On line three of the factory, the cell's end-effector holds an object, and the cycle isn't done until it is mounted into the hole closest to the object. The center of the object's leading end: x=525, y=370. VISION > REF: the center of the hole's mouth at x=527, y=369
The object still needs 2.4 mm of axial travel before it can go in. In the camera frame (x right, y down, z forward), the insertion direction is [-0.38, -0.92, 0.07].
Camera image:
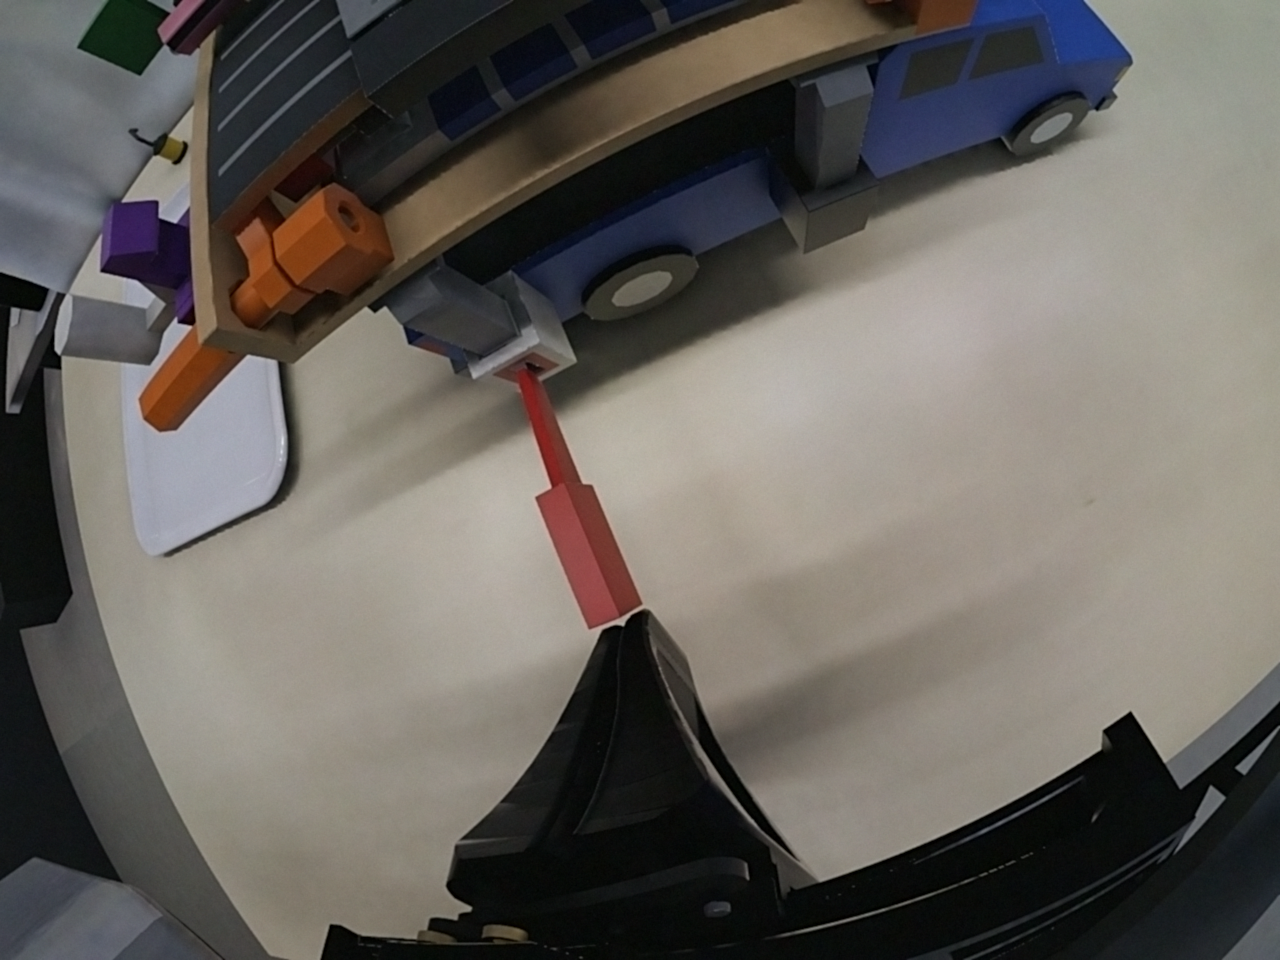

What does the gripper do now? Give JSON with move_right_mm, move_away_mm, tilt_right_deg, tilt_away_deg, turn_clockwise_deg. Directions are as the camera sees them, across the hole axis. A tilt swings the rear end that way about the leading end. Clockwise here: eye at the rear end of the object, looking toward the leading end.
{"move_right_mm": 0.8, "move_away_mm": 6.4, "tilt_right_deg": -1, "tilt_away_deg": 5, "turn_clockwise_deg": 3}

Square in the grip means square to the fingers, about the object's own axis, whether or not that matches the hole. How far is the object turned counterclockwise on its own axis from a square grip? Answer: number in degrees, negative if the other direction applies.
1

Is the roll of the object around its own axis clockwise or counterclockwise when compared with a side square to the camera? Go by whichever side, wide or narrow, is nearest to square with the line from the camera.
counterclockwise
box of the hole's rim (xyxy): [510, 361, 543, 376]
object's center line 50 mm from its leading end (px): x=591, y=535
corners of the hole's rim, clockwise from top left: x=510, y=369, x=525, y=361, x=543, y=369, x=529, y=376
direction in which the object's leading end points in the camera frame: [-0.39, -0.91, 0.16]
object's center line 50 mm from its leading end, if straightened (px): x=589, y=537
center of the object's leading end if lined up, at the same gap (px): x=530, y=376
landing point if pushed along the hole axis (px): x=522, y=363
